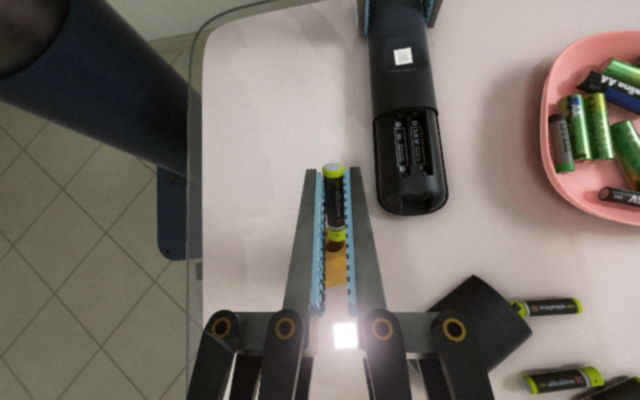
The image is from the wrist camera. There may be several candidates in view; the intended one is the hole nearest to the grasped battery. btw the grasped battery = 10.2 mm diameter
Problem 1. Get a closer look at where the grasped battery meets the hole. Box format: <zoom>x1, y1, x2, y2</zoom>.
<zoom>270, 180, 380, 290</zoom>
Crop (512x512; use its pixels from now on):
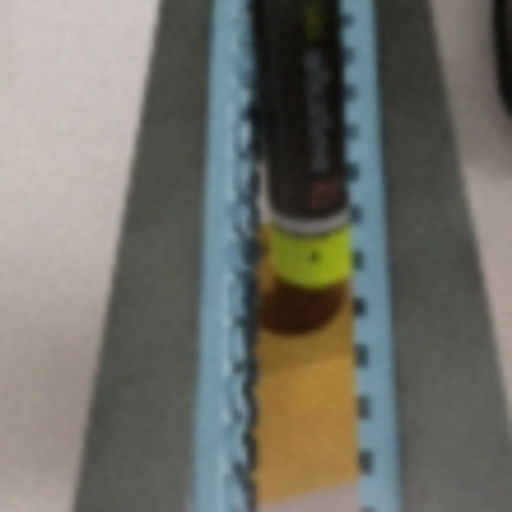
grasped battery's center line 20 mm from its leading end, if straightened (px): (306,153)
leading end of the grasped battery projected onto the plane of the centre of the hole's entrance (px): (316,289)
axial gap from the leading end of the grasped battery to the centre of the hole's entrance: 4.6 mm
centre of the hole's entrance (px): (292,291)
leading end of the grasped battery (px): (315,266)
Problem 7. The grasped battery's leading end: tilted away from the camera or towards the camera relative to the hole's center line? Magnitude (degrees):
towards, 10°
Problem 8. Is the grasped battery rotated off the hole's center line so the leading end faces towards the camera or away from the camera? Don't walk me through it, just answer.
towards
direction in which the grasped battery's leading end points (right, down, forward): [0.09, 0.83, 0.56]
